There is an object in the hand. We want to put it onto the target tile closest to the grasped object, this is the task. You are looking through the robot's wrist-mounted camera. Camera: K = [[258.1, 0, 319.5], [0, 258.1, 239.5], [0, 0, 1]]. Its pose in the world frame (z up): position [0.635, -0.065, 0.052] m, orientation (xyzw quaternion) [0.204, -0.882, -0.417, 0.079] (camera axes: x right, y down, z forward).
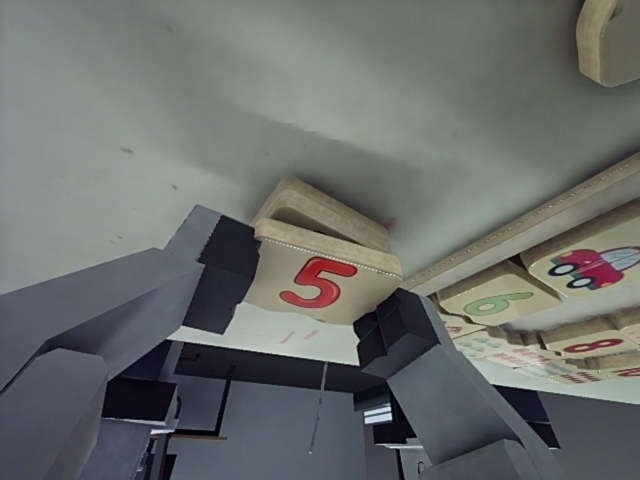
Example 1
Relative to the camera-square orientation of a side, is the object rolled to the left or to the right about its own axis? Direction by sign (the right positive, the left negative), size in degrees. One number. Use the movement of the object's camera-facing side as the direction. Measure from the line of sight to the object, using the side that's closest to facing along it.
+17
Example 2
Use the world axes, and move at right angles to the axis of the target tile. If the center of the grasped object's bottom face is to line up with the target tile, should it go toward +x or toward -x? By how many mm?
+x, 0.4 mm
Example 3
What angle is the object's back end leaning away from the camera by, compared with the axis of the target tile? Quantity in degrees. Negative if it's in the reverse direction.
-5
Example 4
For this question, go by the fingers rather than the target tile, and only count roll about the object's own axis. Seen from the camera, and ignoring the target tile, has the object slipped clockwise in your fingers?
No
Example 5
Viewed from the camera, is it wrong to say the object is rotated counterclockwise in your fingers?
No
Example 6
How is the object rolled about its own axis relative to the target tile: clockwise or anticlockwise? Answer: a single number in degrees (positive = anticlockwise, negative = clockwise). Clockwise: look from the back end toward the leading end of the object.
+16
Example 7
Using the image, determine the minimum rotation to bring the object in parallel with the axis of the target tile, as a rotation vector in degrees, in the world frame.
[-5, -3, 0]
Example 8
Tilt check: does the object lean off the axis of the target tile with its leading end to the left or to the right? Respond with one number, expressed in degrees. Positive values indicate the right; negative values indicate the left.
+1
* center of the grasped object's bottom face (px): [315, 273]
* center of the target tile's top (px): [313, 263]
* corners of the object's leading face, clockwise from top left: [258, 214], [403, 258], [353, 312], [240, 285]
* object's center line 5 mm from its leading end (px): [314, 288]
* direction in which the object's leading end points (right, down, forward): [0.05, -0.70, 0.71]
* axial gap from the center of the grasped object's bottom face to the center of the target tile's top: 3.0 mm
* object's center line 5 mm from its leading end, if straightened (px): [314, 289]
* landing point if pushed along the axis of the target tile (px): [315, 263]
